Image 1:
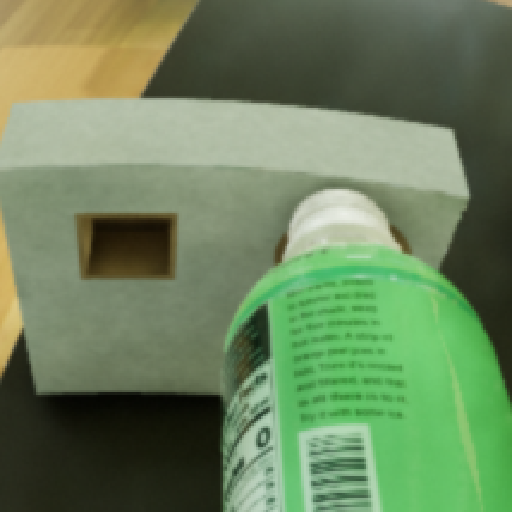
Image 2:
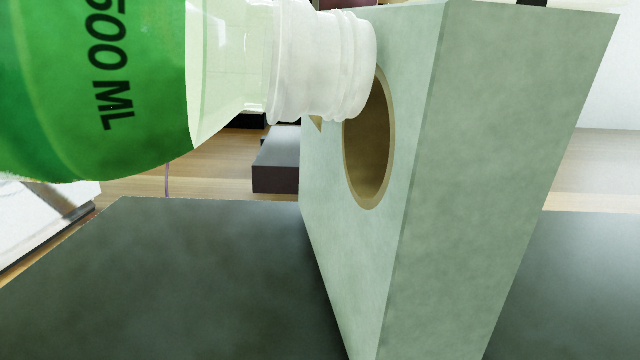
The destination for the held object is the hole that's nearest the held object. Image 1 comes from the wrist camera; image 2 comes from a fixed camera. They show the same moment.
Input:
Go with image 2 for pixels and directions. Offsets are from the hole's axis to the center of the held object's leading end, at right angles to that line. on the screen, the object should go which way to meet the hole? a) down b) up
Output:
a
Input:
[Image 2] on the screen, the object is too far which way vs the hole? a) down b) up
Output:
b
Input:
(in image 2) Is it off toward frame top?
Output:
Yes
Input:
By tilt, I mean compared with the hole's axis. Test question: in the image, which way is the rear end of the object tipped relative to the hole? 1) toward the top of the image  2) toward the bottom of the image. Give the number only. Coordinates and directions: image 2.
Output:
1
